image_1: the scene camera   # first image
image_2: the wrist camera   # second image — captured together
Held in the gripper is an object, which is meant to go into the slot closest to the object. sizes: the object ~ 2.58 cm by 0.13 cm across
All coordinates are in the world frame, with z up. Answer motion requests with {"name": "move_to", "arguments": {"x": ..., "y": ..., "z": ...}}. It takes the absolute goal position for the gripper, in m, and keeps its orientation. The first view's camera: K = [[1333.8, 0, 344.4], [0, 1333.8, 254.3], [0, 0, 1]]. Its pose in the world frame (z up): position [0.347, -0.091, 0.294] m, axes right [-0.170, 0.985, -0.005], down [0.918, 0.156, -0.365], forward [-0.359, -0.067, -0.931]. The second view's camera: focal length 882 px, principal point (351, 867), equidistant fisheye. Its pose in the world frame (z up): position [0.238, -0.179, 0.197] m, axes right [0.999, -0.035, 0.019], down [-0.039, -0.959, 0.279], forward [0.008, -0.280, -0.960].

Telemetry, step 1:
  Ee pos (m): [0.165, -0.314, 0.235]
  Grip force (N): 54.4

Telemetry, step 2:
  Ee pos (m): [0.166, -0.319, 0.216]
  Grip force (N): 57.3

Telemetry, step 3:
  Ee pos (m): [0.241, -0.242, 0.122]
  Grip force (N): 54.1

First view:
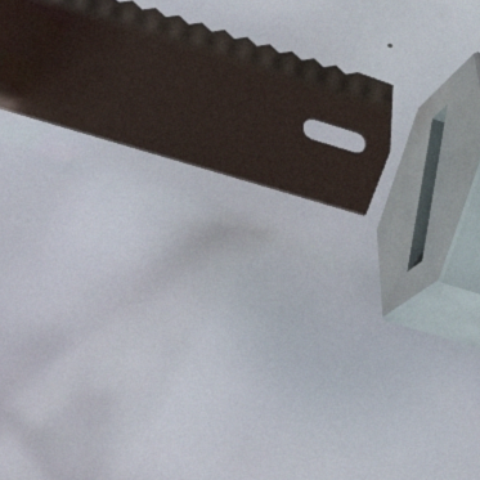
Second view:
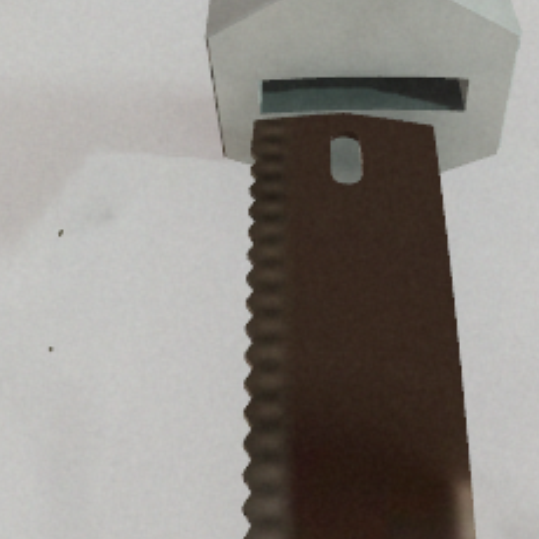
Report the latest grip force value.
54.1 N
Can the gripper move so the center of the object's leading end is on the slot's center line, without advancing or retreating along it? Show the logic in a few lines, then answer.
Now at [0.241, -0.242, 0.122]
Move by [0.003, -0.001, -0.002]
x: 0.241 + 0.003 = 0.244
y: -0.242 - 0.001 = -0.243
z: 0.122 - 0.002 = 0.120
Final answer: {"name": "move_to", "arguments": {"x": 0.244, "y": -0.243, "z": 0.120}}
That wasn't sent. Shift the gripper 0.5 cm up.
{"name": "move_to", "arguments": {"x": 0.241, "y": -0.242, "z": 0.127}}
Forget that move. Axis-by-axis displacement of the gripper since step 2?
[0.075, 0.077, -0.094]
